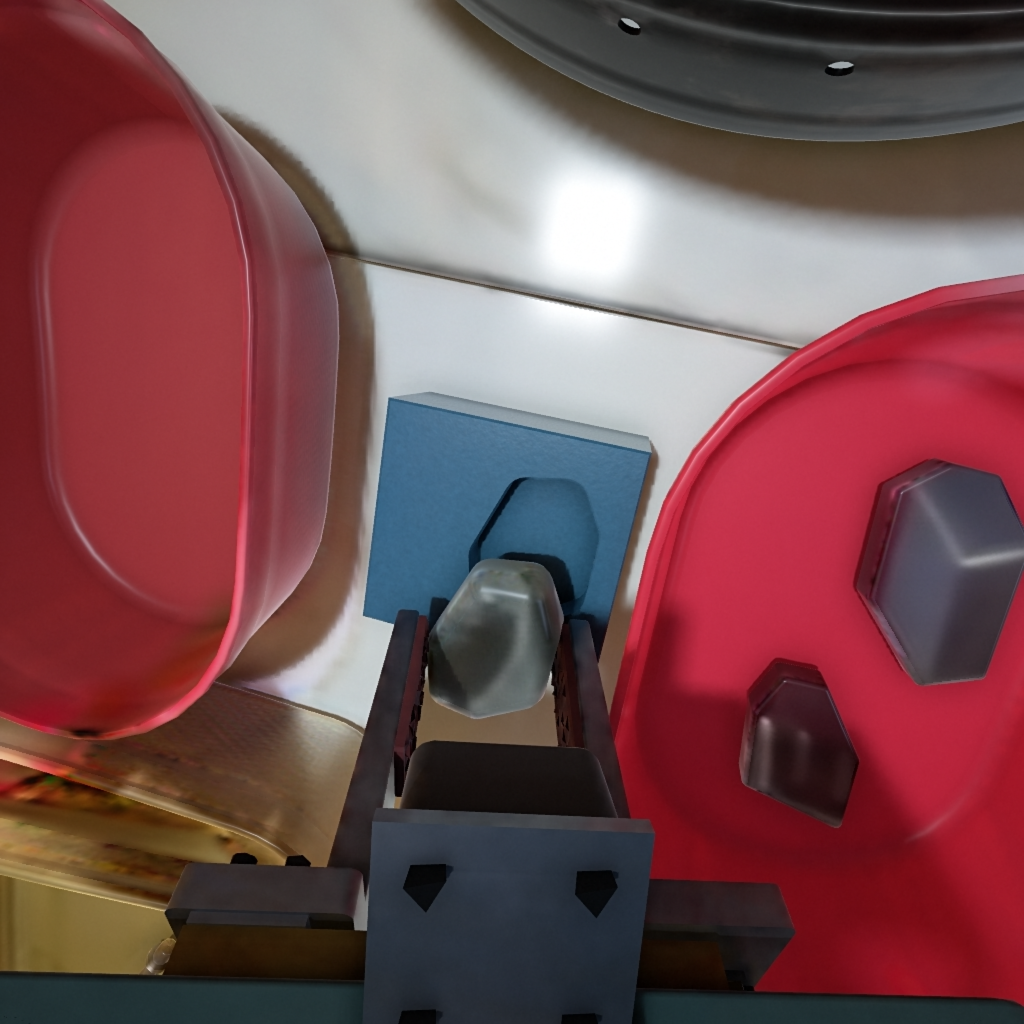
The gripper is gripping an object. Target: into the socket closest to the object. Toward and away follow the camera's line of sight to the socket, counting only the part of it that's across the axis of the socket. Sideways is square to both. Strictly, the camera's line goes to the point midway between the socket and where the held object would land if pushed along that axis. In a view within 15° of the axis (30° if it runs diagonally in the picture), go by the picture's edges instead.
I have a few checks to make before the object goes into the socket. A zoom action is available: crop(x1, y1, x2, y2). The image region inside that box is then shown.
crop(270, 400, 770, 900)
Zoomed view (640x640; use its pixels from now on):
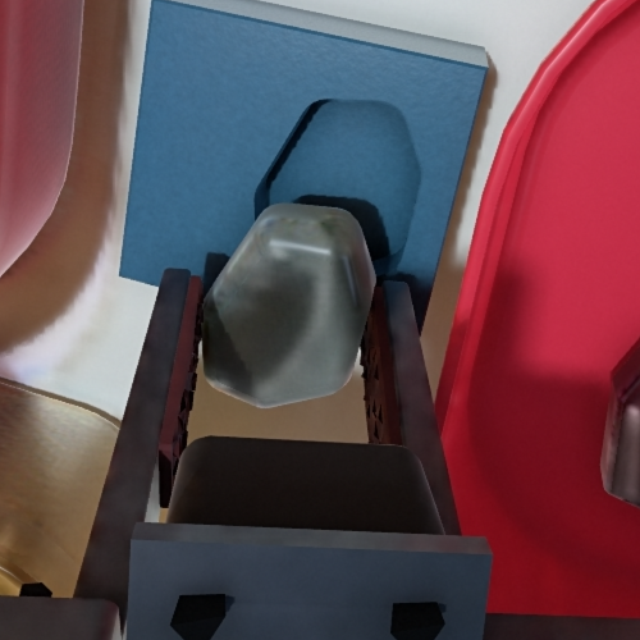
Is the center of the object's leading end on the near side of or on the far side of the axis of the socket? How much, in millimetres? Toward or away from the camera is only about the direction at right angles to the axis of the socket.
20.4 mm to the far side
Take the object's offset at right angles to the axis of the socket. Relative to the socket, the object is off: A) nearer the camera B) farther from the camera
B
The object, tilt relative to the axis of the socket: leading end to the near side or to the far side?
near side
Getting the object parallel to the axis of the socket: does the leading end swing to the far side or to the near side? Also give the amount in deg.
4° to the far side
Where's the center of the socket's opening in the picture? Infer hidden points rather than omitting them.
[333, 197]
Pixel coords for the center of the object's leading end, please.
[294, 283]
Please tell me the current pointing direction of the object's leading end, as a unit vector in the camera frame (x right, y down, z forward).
[0.20, -0.33, 0.92]
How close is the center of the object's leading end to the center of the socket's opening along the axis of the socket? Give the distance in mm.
4.5 mm
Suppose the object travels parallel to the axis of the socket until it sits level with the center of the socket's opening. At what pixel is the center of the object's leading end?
[298, 275]
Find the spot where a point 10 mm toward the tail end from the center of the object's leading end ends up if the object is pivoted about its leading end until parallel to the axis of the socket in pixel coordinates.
[283, 304]
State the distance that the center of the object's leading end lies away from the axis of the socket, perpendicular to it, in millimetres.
20.4
